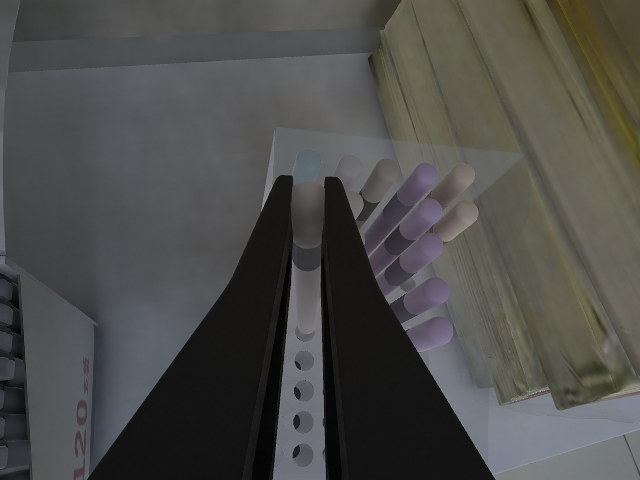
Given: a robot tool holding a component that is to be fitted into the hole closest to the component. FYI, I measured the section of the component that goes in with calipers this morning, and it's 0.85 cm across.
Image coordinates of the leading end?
(306,325)
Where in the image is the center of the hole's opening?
(304,331)
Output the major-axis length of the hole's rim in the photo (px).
20
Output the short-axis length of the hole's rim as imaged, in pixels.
19
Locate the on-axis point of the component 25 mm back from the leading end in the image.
(307,314)
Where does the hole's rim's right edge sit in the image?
(314,332)
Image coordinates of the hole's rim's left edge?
(295,331)
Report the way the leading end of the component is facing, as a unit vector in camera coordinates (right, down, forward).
[-0.03, 0.37, 0.93]
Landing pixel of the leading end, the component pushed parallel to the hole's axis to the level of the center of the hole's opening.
(304,328)
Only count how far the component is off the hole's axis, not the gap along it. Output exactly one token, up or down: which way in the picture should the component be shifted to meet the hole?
down
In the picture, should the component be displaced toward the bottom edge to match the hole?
Yes
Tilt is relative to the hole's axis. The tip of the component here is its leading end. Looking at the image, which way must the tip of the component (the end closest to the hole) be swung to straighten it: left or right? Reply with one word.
left
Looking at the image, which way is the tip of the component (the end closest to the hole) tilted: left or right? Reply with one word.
right
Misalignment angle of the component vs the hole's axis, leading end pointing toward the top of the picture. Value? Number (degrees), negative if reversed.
-1
